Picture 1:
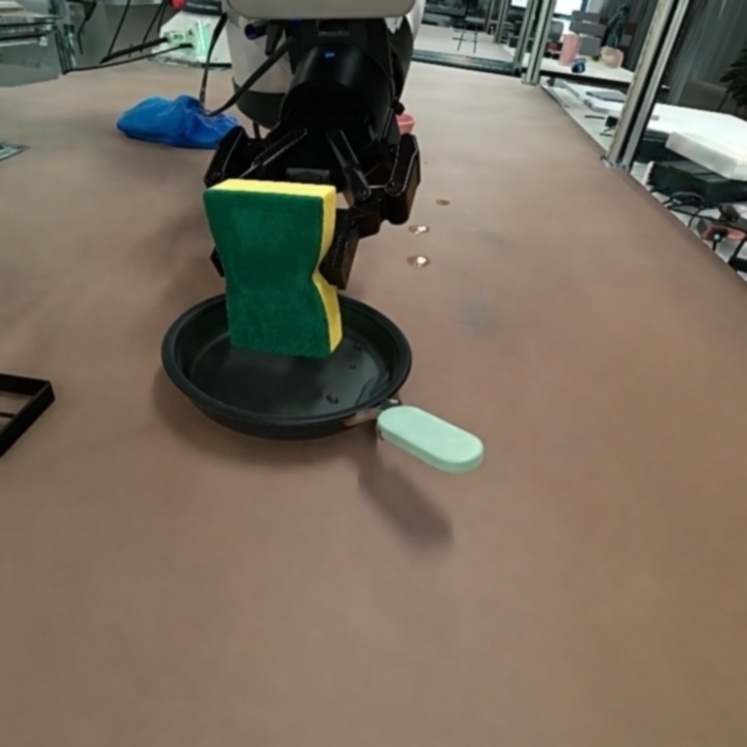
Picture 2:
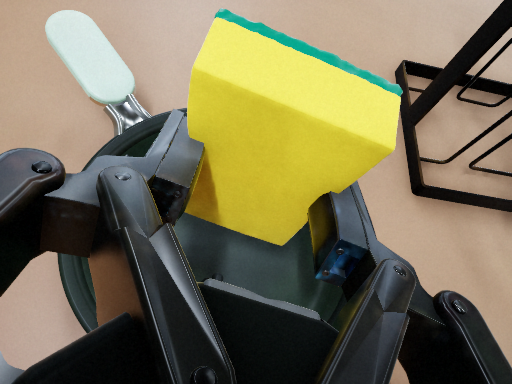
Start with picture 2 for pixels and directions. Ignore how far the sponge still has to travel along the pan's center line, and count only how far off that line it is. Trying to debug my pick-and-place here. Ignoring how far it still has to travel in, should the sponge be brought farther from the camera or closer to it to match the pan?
Closer

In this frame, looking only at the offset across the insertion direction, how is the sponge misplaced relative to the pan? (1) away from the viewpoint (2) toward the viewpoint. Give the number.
1

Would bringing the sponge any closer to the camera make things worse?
No

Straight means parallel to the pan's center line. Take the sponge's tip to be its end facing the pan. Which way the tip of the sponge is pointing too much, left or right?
It points too much to the left.

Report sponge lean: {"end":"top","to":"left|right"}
{"end":"top","to":"right"}

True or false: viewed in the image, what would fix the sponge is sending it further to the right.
False

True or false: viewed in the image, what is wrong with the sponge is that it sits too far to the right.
True
